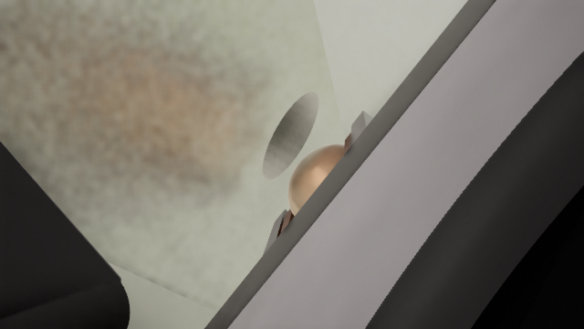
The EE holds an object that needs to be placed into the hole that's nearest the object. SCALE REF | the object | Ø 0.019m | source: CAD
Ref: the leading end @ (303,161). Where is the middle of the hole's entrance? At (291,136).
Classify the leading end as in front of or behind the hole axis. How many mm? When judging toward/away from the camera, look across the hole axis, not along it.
in front, 6.9 mm
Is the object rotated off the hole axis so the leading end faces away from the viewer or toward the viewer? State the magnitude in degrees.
away, 1°
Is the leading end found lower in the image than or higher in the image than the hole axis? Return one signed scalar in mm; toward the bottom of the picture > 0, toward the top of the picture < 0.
3.2
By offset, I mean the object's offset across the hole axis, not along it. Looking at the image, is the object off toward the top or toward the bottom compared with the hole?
It's off toward the bottom of the image.
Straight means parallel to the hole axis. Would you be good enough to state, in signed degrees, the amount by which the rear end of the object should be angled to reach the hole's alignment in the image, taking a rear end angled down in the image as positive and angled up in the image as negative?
-13°
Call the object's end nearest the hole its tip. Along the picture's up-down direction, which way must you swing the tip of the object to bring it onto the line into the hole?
Downward
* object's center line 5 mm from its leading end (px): (320,177)
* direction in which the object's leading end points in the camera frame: [-0.68, -0.66, 0.31]
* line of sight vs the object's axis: 73°
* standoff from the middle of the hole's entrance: 7.1 mm
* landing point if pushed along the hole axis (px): (274,144)
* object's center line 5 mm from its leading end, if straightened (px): (324,173)
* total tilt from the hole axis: 13°
